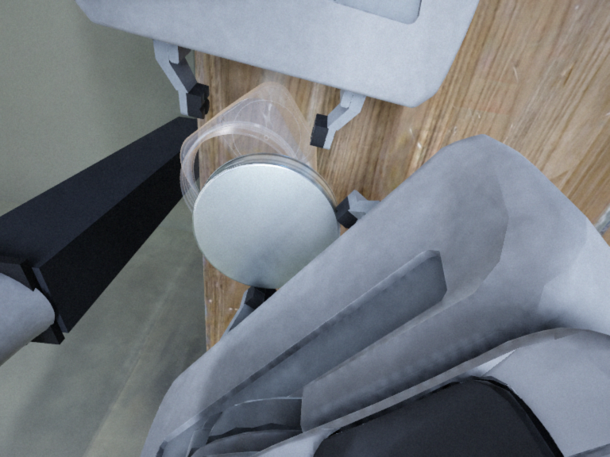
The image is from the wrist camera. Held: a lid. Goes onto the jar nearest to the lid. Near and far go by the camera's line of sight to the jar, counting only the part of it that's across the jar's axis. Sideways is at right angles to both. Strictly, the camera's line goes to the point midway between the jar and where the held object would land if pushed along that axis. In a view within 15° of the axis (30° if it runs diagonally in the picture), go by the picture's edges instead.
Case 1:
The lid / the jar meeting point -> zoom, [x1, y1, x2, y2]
[130, 130, 420, 420]
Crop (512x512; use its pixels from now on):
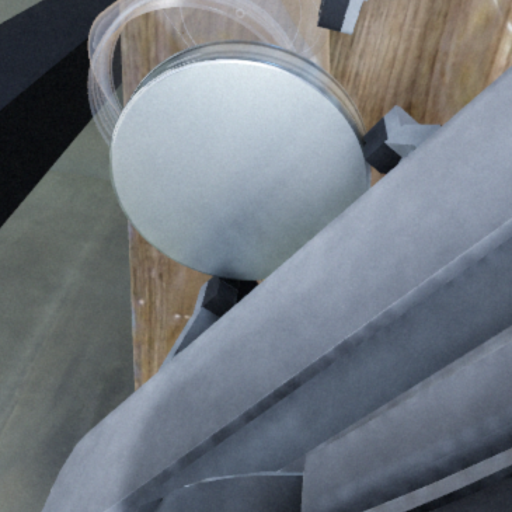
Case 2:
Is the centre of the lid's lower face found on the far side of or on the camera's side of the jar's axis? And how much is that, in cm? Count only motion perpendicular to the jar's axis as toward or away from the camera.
0.06 cm to the far side
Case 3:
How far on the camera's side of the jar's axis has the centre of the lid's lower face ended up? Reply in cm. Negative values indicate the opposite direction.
-0.06
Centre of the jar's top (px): [193, 109]
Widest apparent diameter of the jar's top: 217 px
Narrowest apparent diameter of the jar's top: 183 px
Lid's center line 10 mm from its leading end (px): [242, 176]
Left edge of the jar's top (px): [87, 70]
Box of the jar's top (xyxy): [86, 2, 298, 194]
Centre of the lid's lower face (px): [245, 160]
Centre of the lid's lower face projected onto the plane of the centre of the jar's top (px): [252, 132]
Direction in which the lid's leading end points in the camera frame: [0.02, -0.52, 0.85]
